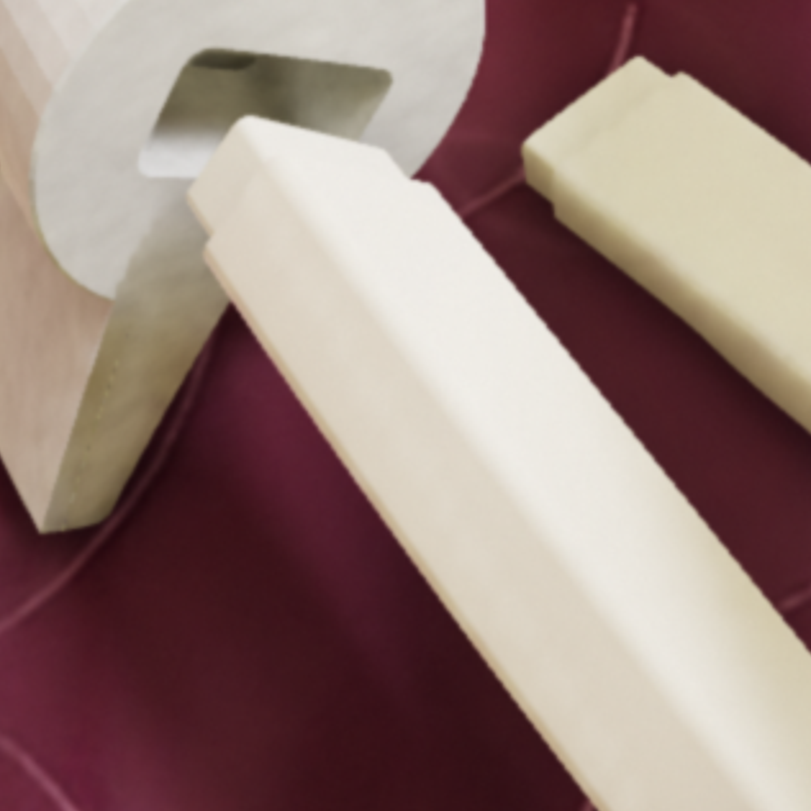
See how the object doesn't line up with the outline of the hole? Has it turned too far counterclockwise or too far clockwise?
clockwise
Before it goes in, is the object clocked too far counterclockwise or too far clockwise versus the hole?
clockwise
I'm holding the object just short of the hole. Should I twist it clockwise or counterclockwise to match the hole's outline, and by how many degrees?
Counterclockwise, 9 degrees.
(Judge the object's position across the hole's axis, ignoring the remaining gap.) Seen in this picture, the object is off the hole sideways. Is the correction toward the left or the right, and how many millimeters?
Toward the right, 2.3 mm
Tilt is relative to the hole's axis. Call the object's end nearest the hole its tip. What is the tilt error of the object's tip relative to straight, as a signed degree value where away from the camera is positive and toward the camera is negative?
-2°
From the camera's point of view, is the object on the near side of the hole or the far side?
The far side.
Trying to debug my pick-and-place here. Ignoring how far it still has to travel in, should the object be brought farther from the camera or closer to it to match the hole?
Closer
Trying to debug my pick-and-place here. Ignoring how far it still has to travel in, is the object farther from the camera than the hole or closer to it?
Farther
